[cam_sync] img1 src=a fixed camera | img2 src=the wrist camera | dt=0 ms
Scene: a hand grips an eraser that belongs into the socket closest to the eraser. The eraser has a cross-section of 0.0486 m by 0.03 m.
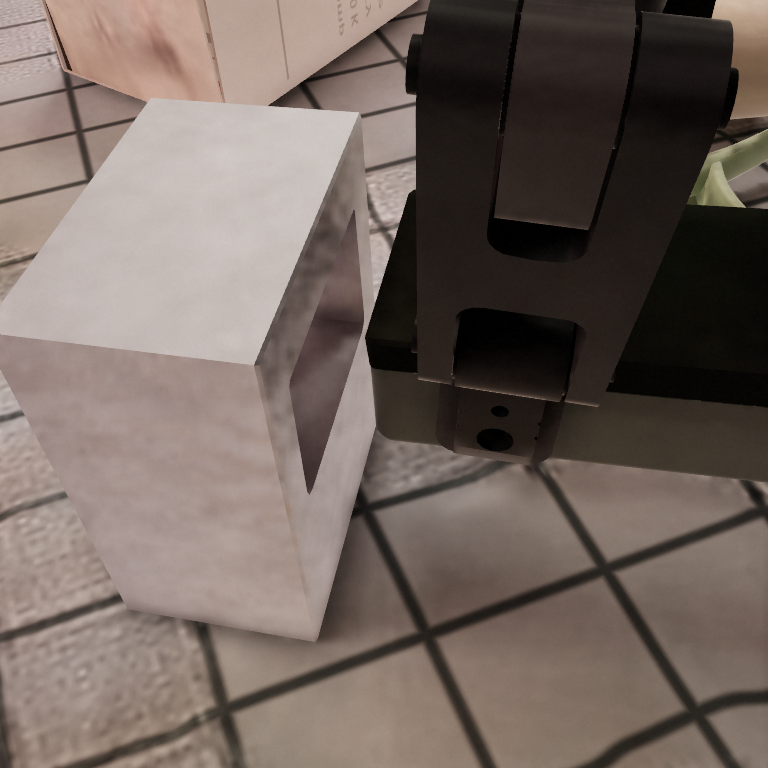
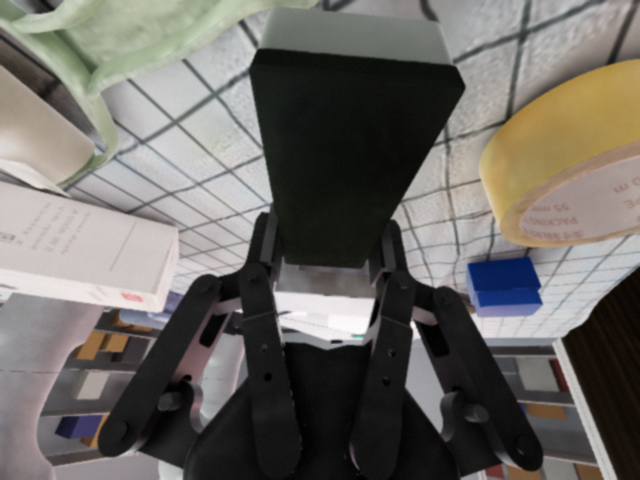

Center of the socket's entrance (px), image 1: (332, 349)
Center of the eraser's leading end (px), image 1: (390, 310)
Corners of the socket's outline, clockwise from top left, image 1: (355, 205), (364, 323), (308, 500), (287, 386)
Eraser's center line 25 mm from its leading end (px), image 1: (508, 320)
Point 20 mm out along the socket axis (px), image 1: (425, 360)
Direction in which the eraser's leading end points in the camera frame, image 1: [-0.98, -0.10, 0.19]
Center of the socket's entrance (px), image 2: (337, 249)
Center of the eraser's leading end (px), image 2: (324, 245)
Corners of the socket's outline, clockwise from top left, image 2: (300, 224), (374, 230), (377, 276), (295, 269)
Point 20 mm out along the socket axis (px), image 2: (340, 234)
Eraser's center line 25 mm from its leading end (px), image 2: (327, 225)
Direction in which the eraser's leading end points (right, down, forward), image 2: [-0.06, 0.47, 0.88]
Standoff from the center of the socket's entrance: 10.8 mm
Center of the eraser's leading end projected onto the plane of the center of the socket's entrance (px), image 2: (323, 253)
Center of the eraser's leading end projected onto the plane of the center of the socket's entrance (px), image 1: (341, 304)
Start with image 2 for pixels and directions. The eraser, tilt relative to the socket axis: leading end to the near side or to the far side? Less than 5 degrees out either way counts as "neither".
neither
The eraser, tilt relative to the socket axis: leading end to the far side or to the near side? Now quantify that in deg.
2 degrees to the far side
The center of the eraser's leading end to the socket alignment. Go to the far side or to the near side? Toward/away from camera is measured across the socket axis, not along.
Far side
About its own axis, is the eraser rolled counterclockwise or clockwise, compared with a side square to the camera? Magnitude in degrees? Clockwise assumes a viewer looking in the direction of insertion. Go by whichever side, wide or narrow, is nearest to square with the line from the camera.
6 degrees counterclockwise
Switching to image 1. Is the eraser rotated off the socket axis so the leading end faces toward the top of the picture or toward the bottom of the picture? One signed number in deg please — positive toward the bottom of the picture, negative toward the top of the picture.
+1
